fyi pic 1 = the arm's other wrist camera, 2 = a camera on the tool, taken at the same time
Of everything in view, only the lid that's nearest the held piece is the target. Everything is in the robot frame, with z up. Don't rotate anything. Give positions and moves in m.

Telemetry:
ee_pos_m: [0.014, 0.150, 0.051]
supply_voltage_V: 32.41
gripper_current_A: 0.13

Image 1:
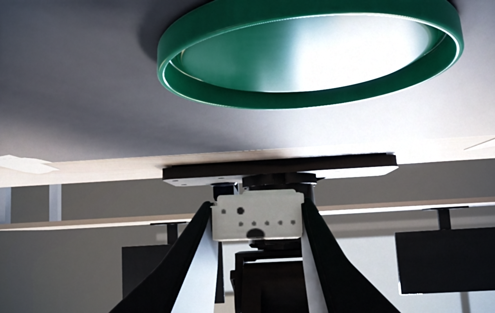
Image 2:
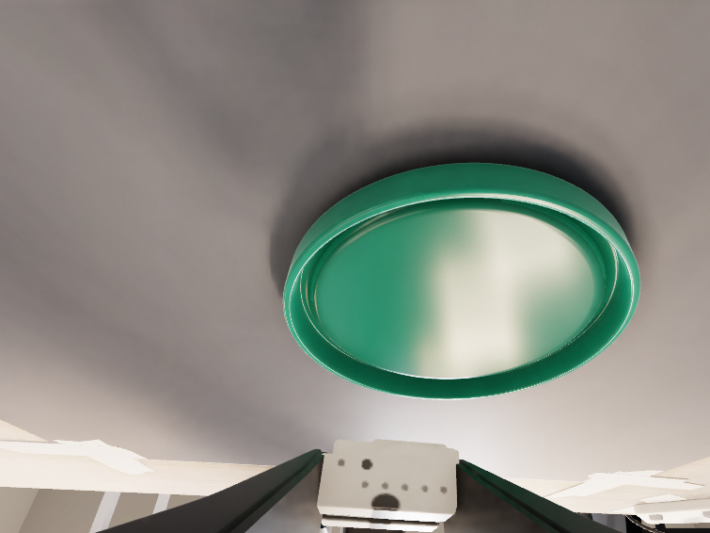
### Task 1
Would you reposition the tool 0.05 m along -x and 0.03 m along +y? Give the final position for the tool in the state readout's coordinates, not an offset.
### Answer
[-0.036, 0.180, 0.051]
